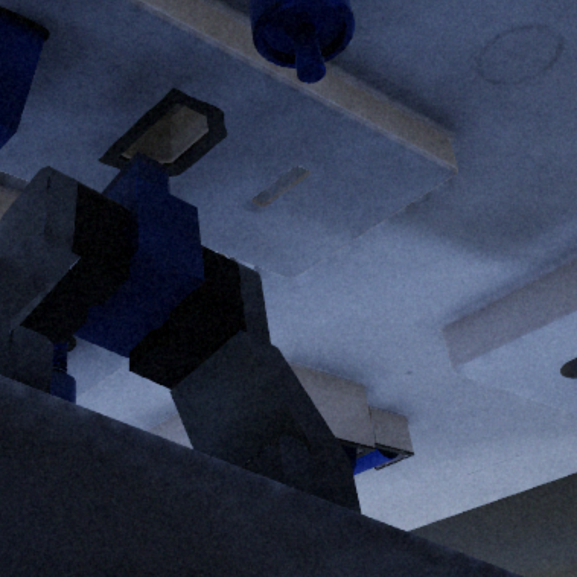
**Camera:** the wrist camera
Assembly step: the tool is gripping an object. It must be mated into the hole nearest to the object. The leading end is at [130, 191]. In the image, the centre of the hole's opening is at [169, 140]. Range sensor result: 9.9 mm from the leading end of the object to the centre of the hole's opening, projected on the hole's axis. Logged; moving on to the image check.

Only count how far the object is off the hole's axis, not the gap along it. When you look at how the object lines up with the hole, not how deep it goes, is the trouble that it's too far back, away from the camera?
Yes

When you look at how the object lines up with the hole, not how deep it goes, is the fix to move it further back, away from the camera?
No

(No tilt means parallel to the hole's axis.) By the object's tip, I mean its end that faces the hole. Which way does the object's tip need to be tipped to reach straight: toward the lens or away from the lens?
Toward the lens, by 13°.
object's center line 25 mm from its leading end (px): [131, 297]
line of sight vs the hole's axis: 51 degrees
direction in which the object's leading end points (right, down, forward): [-0.07, -0.61, 0.79]
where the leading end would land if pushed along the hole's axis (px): [129, 147]
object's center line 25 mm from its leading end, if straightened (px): [131, 319]
